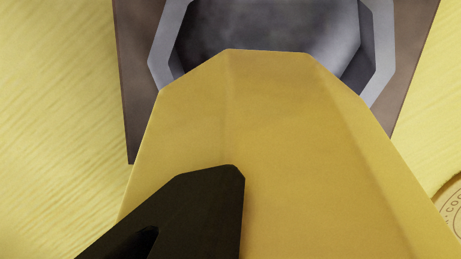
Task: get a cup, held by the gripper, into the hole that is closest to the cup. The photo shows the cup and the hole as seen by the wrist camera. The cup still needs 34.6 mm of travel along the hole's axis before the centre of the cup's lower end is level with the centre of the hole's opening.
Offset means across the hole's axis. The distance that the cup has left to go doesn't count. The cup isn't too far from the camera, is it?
Yes, it is.
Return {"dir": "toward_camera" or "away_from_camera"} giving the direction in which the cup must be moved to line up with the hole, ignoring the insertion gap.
{"dir": "toward_camera"}
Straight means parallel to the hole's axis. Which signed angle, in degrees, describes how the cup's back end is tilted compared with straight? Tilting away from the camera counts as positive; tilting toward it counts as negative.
-9°
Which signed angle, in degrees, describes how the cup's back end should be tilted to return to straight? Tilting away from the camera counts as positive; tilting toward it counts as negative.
+9°
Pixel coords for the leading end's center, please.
(255, 154)
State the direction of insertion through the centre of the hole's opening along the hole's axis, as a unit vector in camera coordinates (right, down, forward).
[-0.04, -0.61, 0.79]
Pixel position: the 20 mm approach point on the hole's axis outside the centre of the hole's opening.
(280, 94)
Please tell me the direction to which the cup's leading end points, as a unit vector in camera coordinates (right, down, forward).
[-0.02, -0.49, 0.87]
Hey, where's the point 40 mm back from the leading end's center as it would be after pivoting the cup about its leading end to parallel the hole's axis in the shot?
(267, 246)
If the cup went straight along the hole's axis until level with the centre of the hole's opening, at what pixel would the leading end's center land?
(248, 99)
